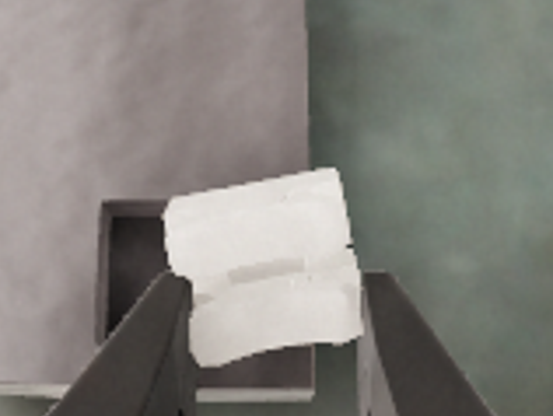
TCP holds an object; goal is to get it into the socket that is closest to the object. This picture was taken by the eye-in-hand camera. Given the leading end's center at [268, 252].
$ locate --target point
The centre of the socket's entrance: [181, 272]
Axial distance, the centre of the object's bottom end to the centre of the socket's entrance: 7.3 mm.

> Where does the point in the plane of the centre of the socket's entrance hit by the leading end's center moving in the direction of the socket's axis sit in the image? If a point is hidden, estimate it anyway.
[269, 264]
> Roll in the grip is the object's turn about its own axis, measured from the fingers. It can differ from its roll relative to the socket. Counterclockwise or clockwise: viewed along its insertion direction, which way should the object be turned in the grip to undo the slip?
It should be turned clockwise in the grip.
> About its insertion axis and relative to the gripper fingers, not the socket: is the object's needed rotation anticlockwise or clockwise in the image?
clockwise
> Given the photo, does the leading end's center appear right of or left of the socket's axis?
right
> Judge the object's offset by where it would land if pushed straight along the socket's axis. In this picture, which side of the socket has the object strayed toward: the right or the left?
It has strayed toward the right.
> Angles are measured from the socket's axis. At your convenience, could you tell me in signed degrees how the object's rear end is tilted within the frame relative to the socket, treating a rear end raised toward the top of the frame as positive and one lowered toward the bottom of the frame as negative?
-26.9°
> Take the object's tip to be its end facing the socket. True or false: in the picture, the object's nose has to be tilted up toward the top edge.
False
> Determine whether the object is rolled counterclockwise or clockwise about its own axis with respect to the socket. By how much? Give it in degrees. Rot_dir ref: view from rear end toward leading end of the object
counterclockwise, 10.5 deg
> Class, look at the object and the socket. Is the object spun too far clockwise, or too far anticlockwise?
anticlockwise
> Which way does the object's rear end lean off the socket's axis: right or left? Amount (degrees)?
left, 0.9 deg
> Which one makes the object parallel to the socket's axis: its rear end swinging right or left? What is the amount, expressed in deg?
right, 0.9 deg
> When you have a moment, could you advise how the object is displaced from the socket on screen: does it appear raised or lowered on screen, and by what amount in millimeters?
Raised, 1.2 mm
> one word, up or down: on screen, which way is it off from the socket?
up
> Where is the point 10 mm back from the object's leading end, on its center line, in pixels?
[265, 276]
